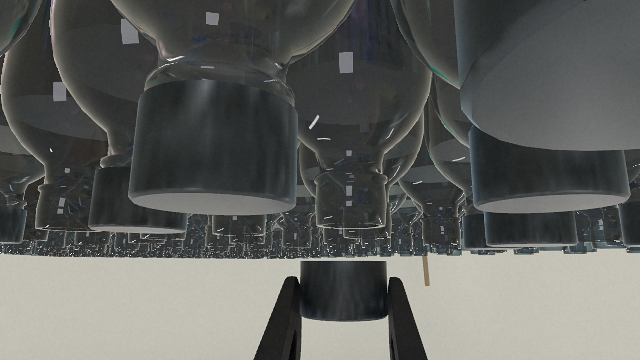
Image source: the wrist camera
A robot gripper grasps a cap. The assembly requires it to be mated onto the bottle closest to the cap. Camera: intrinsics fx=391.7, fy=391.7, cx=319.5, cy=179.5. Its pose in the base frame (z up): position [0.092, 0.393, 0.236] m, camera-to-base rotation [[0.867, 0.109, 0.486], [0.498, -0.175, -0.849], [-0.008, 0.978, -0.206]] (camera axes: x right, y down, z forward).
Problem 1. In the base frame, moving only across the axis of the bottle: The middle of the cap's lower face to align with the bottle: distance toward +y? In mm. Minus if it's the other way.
-6.2
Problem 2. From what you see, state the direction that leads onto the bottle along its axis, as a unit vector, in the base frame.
[0.00, 0.00, -1.00]
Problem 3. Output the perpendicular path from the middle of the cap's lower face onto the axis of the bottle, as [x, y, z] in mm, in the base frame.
[7.4, -6.2, 0.0]
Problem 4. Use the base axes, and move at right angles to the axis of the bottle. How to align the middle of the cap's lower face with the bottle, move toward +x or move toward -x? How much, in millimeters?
7.4 mm +x
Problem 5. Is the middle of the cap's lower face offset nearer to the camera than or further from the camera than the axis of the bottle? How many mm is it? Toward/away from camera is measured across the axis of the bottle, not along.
Hard to tell from this view: probably between 17.0 mm nearer and 0.0 mm. A closer look or another angle would help.
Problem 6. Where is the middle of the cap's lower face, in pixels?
(343, 261)
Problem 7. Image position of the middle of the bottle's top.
(350, 225)
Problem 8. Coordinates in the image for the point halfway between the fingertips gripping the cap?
(343, 282)
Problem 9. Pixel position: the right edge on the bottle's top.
(385, 226)
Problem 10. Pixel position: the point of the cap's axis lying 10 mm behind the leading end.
(343, 292)
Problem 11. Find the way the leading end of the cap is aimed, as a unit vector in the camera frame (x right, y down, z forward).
[0.00, -0.98, 0.21]
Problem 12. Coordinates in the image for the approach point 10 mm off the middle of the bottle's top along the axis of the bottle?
(351, 254)
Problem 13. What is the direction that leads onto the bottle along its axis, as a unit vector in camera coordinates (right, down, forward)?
[0.01, -0.98, 0.21]
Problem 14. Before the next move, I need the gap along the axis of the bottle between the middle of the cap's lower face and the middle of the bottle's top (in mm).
12.3
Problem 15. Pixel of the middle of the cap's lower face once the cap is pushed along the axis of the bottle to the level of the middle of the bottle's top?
(343, 223)
